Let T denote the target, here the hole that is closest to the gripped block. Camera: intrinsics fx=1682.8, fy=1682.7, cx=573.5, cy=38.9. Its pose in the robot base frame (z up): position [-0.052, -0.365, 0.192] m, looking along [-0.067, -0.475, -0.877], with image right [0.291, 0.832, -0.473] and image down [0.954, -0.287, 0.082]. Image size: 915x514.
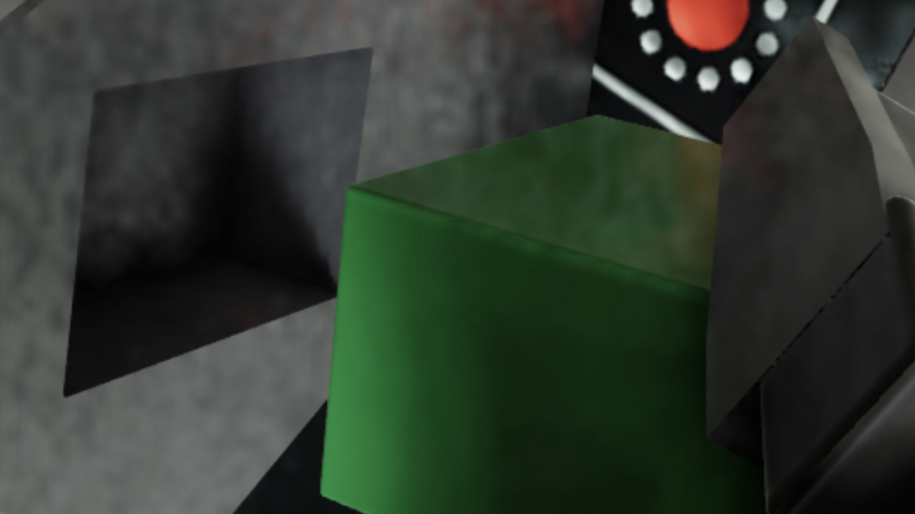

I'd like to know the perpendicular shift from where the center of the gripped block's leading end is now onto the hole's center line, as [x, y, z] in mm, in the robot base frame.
[-1.5, 0.8, 3.9]
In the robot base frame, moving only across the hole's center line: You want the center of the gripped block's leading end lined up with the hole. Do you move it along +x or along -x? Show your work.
Move down in the image ≈ -0.2 mm, along [0.81, -0.45, 0.36]
Move farther from the camera ≈ -4.2 mm, along [0.32, -0.18, -0.93]
x: -0.2 × 0.81 + -4.2 × 0.32 = -1.5 mm
Answer: -x
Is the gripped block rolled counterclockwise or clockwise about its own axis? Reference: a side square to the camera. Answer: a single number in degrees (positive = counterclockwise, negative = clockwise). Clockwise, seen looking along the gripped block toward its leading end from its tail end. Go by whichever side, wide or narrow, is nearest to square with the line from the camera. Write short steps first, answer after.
Across its leading end, its midline runs from (455, 424) to (484, 144)
Square to the camera, that would run from (423, 430) to (514, 146)
So it's rolled about 23° counterclockwise
Answer: 23
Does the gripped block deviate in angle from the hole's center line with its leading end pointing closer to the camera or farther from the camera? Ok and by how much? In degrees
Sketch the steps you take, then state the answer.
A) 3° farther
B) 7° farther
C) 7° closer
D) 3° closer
Leading end at (469, 286)
20 mm back along its center line: (672, 351)
If it were straight, that would be at (676, 355)
The difference has a component of 4.9 px closer to the camera
At about 4.33 px/mm, that's 4.9 / 4.33 = 1.1 mm
Its tail end leans asin(1.1 / 20) = 3° that way, so its leading end points farther from the camera
Answer: A
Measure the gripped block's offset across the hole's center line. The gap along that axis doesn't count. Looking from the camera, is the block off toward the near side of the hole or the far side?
Far side
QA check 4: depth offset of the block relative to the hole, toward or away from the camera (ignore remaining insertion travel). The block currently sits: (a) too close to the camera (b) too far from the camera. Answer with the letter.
b
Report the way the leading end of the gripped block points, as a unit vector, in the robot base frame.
[-0.46, -0.89, -0.05]
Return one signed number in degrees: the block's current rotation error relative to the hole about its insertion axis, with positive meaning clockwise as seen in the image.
-2
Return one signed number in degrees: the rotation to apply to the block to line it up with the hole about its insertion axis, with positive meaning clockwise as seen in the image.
2
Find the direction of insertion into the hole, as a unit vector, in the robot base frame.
[-0.49, -0.87, 0.00]
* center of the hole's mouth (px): (232, 205)
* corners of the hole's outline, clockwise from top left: (93, 90), (373, 46), (341, 295), (62, 399)
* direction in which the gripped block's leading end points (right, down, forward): [-0.85, -0.19, 0.49]
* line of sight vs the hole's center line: 54°
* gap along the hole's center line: 23.4 mm
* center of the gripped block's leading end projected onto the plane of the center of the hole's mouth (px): (257, 216)
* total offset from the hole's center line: 4.2 mm
